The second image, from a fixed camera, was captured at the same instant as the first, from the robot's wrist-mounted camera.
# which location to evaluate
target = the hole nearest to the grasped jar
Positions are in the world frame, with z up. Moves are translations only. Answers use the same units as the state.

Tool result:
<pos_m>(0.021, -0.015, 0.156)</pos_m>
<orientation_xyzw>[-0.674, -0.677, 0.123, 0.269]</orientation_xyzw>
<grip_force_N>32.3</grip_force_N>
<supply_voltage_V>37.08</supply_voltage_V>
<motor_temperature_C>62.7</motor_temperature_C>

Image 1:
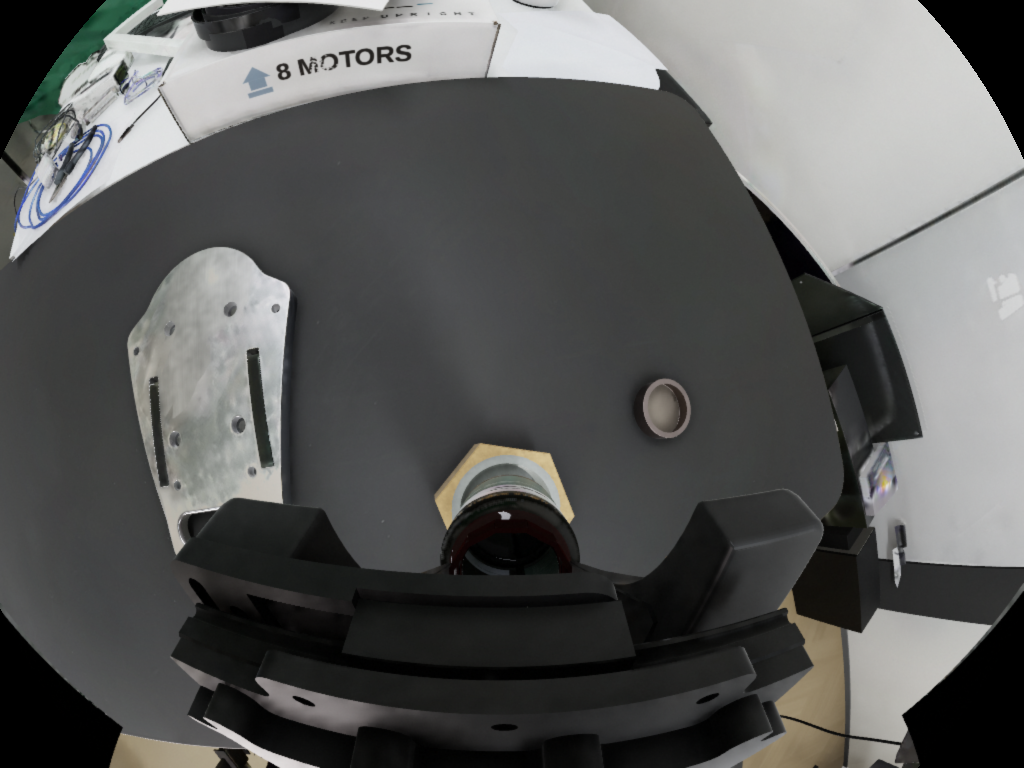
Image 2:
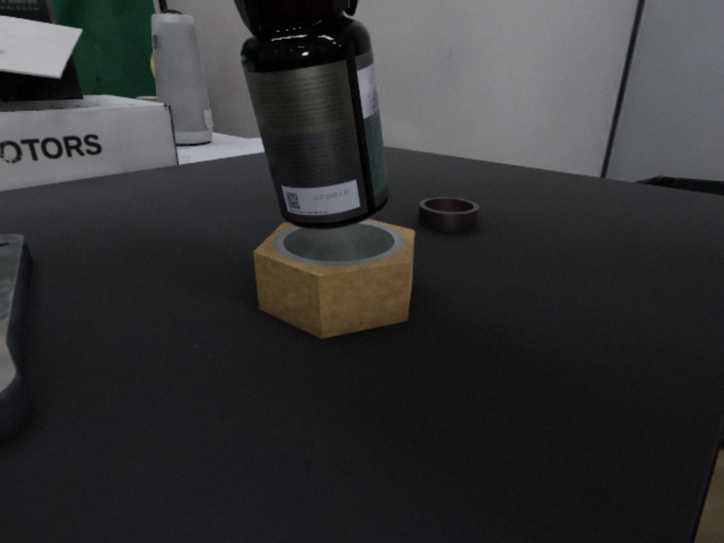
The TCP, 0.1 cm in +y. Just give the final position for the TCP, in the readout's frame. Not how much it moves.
(0.021, -0.014, 0.156)
